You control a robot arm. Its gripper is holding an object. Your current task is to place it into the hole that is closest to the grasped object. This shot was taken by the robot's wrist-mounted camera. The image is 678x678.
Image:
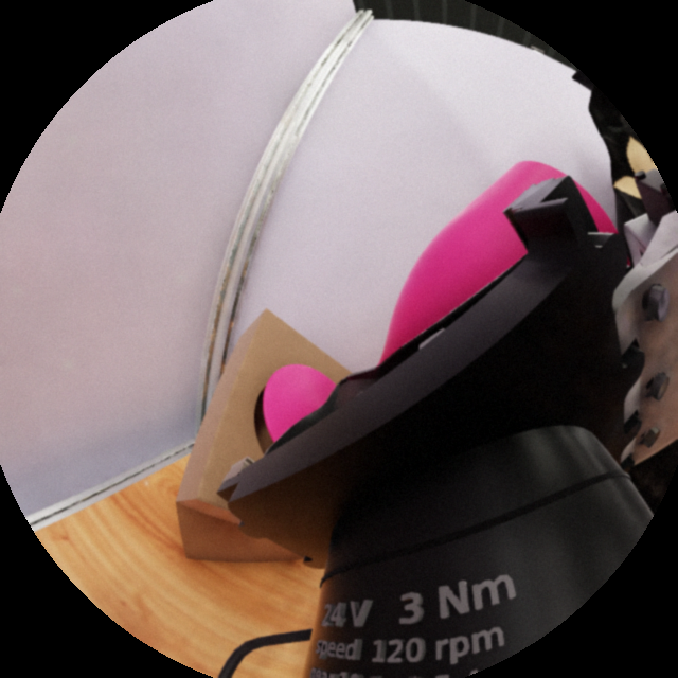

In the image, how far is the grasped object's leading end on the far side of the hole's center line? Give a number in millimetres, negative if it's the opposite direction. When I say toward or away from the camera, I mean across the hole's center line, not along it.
0
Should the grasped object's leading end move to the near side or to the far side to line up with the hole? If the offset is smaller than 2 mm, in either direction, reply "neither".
neither
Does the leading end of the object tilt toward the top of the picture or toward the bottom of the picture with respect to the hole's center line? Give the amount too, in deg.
1 deg down
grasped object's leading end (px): (315,418)
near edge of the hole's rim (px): (263,454)
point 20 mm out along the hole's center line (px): (330,419)
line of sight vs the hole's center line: 46 deg
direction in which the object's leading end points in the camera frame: [-0.69, 0.55, 0.46]
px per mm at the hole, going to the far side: 1.1
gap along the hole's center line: 10 mm
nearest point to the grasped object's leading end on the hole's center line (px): (319,425)
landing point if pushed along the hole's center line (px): (305,424)
